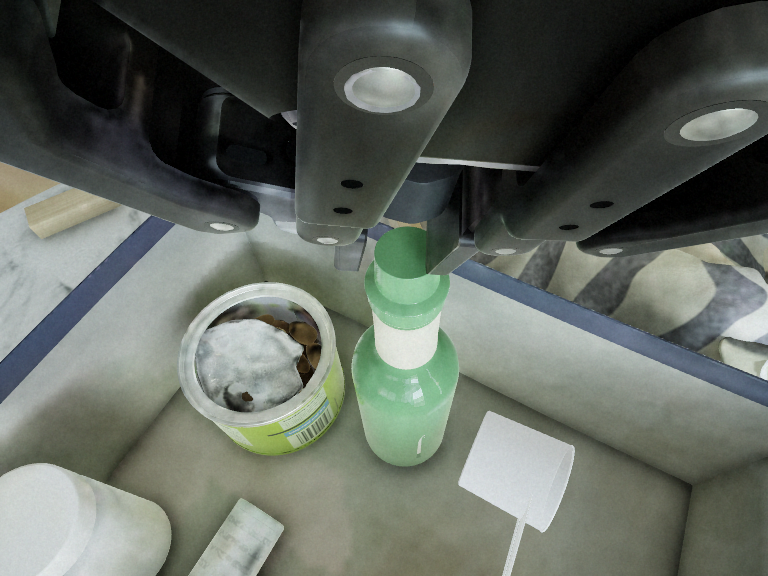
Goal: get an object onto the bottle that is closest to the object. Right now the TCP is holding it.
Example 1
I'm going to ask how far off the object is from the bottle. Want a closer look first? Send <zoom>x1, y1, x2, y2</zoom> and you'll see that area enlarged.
<zoom>290, 80, 540, 330</zoom>
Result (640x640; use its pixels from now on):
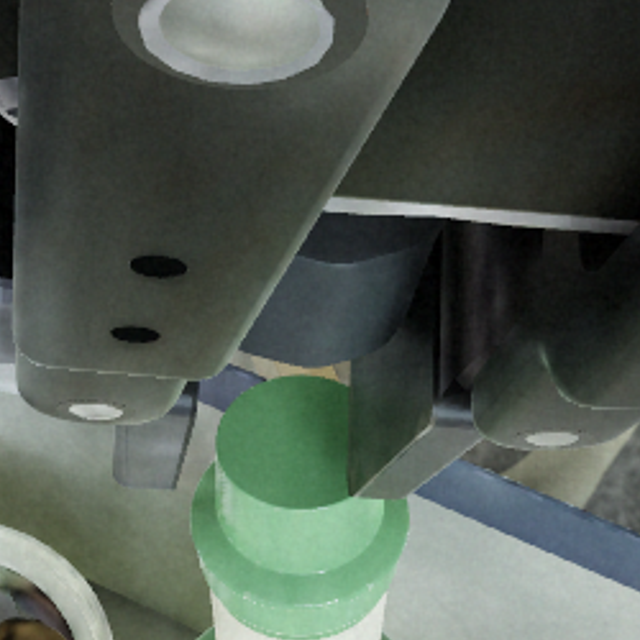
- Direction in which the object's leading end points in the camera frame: [-0.10, 0.42, 0.90]
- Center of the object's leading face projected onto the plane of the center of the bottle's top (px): [296, 463]
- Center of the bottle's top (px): [300, 439]
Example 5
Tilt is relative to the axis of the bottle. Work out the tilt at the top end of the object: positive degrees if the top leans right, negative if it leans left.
+8°
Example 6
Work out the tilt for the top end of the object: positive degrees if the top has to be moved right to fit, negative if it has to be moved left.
-8°
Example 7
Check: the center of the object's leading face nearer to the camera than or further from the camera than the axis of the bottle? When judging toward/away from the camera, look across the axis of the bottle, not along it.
Nearer
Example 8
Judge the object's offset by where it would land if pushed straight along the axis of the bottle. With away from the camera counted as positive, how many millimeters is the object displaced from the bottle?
-3.5 mm
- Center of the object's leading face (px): [298, 268]
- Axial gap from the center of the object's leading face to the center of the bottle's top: 30.7 mm
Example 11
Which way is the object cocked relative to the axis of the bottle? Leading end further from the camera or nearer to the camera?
Further
